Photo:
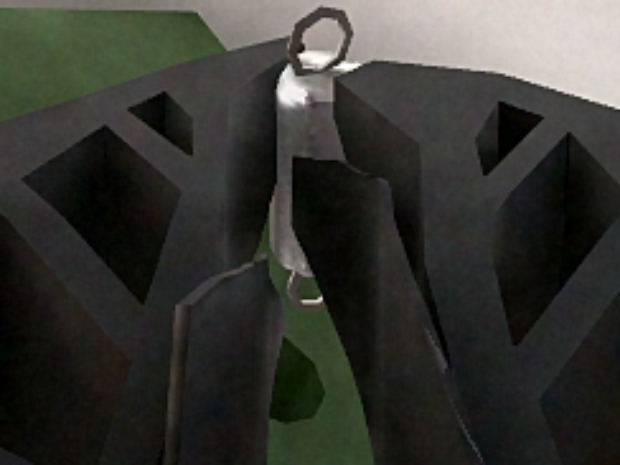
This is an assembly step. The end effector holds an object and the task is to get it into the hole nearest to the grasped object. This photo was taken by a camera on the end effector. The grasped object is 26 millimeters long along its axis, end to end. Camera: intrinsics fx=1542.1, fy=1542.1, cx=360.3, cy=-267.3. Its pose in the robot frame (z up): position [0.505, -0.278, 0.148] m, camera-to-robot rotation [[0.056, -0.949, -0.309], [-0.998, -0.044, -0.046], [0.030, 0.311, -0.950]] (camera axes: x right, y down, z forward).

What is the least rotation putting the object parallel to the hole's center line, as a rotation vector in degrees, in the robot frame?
[-1, -2, -25]

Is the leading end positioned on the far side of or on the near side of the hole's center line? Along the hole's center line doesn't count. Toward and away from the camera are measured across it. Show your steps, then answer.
Leading end at (318, 311), hole at (268, 372)
Gap along the axis ≈ 4.0 mm
Pushed straight in, it lands at (297, 349)
Its miss has a component of 34.7 px to the far side
Scale that way ≈ 8.09 px/mm
Offset = 34.7 / 8.09 = 4.3 mm
Answer: Far side

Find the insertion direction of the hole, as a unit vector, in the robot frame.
[-0.92, 0.38, 0.00]

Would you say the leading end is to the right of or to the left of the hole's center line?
Right

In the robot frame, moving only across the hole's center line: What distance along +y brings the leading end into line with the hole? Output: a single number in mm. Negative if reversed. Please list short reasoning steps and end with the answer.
Move right ≈ -1.1 mm, along [-0.36, -0.87, 0.32]
Move to the far side ≈ -4.3 mm, along [-0.12, -0.30, -0.95]
y: -1.1 × -0.87 + -4.3 × -0.3 = 2.2 mm
Answer: 2.2

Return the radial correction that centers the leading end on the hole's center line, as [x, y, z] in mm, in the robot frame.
[0.9, 2.2, 3.7]

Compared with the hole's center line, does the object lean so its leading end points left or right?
Right

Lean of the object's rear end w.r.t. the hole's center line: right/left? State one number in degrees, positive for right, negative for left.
-24

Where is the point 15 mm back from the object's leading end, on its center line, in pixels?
(319, 142)
